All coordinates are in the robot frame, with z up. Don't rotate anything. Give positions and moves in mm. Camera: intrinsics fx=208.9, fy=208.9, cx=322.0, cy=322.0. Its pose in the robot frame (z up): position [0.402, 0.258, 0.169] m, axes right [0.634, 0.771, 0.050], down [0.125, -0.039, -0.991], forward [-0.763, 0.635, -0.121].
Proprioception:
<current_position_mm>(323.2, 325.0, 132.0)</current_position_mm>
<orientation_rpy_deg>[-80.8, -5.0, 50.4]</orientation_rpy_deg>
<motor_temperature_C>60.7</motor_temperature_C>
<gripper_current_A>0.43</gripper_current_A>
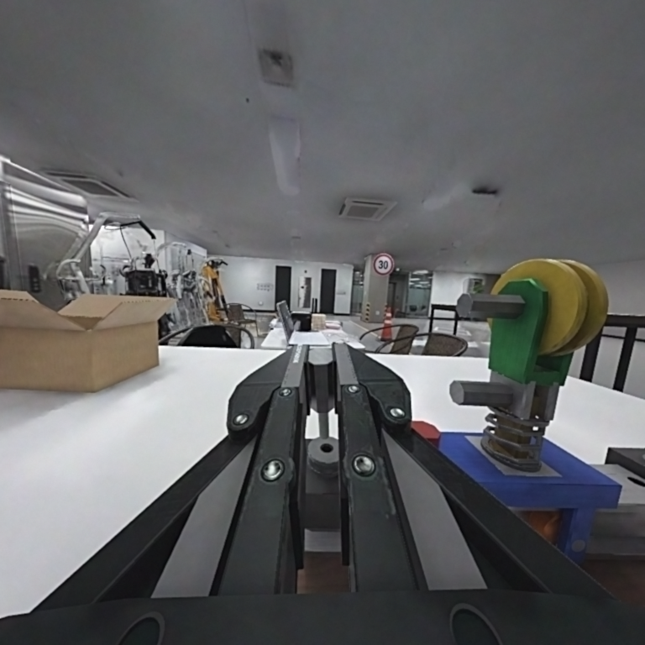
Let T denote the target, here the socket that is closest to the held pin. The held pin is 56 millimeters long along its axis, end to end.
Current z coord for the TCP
132.0

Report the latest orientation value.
[-80.8, -5.0, 50.4]

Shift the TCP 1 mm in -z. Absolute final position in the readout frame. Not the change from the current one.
(323.2, 325.0, 131.0)
